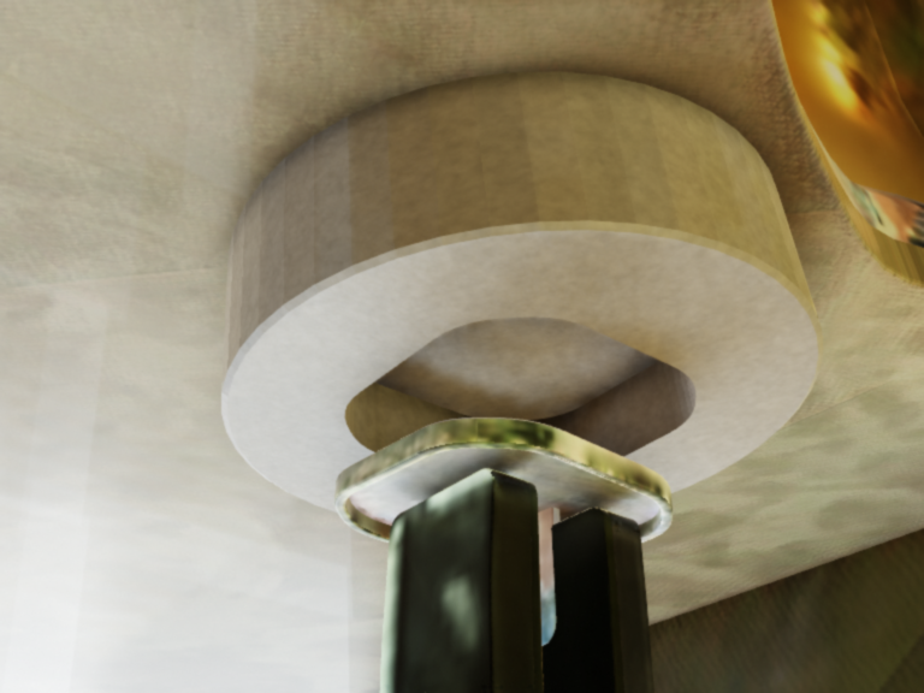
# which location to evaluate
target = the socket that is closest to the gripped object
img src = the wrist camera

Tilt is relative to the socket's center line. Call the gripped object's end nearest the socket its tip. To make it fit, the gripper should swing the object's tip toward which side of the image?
Left
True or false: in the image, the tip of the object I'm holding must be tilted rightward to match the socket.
False
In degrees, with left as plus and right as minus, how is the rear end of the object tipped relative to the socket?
+5.6°
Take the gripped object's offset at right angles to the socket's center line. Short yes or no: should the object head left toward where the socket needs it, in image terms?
No
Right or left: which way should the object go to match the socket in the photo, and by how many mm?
Right, 4 mm
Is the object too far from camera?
Yes
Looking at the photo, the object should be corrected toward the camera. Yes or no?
Yes
